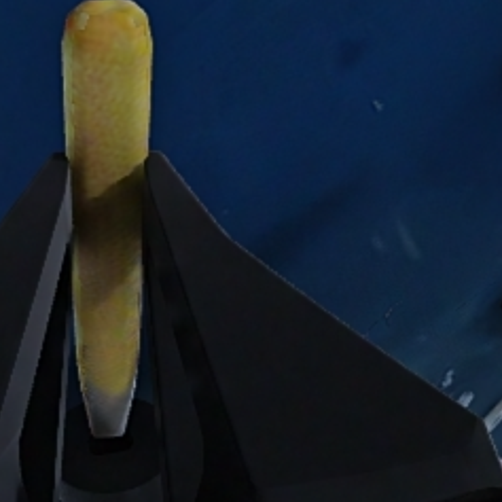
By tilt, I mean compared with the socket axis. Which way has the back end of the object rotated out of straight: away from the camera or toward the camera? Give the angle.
Toward the camera, 10°

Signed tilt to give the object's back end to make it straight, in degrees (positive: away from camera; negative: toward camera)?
+10°

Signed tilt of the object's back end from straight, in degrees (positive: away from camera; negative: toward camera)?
-10°

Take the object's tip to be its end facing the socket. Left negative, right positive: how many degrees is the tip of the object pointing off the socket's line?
-6°
